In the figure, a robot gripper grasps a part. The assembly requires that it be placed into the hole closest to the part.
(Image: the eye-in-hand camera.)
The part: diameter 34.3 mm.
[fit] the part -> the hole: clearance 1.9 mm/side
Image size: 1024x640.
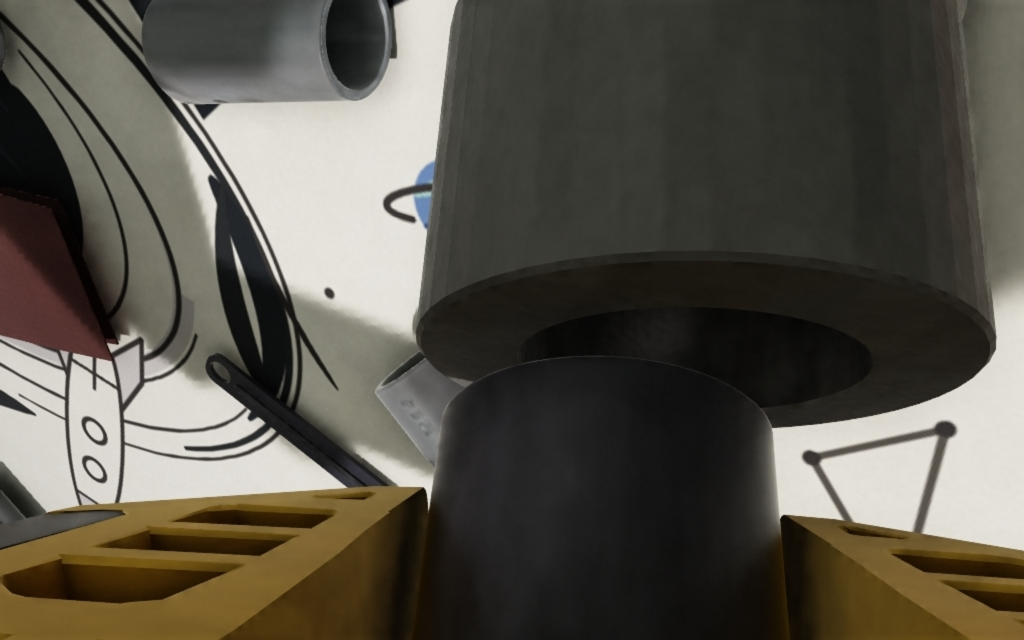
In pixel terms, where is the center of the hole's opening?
[688, 367]
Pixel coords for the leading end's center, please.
[603, 437]
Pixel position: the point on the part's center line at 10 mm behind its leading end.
[600, 529]
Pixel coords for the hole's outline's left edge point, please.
[518, 362]
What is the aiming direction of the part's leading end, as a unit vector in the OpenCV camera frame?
[0.08, -0.84, 0.54]
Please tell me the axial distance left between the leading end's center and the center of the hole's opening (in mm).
9.1
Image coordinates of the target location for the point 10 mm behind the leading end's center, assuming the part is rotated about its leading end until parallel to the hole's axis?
[599, 534]
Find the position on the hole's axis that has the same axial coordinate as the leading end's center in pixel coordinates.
[688, 449]
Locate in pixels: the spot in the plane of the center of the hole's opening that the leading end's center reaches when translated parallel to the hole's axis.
[607, 354]
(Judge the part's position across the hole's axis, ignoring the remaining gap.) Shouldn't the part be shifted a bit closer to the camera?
No
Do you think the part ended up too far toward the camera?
Yes
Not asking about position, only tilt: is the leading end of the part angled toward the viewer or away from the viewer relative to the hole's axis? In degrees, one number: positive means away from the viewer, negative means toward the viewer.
13
